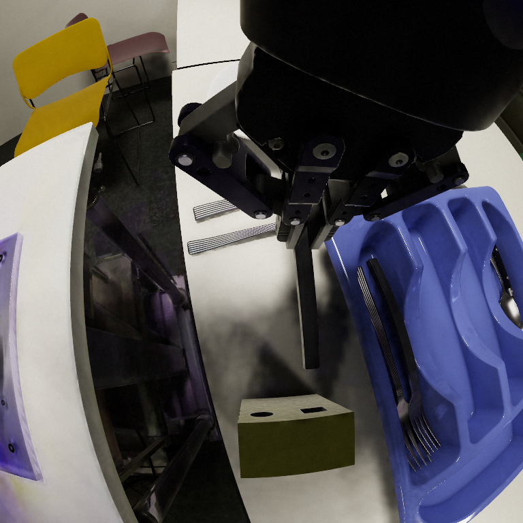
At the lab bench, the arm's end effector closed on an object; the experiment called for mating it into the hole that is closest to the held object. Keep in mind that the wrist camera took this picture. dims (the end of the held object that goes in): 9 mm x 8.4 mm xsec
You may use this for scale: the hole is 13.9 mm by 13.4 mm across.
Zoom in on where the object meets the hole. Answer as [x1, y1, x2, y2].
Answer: [250, 300, 370, 420]
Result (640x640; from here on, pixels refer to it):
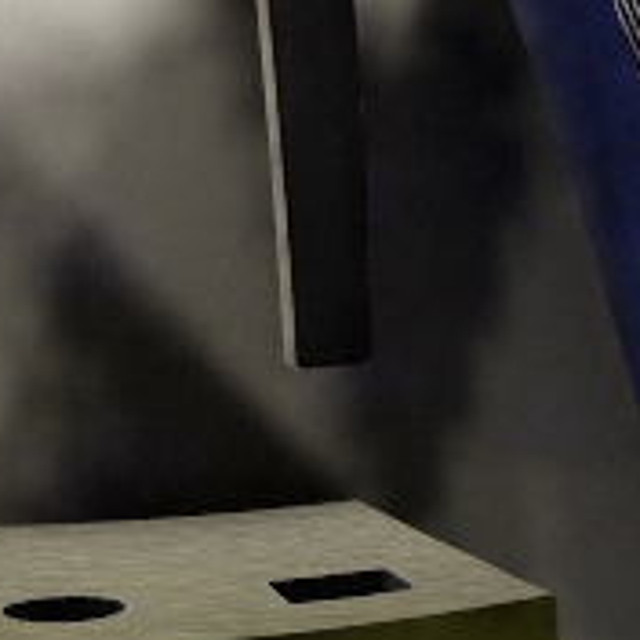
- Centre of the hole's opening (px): (339, 585)
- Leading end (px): (328, 364)
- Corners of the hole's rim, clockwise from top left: (266, 581), (384, 568), (417, 588), (290, 604)
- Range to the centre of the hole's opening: 16.2 cm
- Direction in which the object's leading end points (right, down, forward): [0.04, 0.94, -0.34]
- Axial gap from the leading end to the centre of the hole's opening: 25.9 mm
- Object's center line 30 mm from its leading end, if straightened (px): (309, 101)
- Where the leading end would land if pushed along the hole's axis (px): (339, 588)
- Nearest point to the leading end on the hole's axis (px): (328, 363)

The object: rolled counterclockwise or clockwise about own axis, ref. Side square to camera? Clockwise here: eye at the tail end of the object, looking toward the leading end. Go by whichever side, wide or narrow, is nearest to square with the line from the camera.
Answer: Counterclockwise

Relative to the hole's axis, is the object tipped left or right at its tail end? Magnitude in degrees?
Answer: 0°
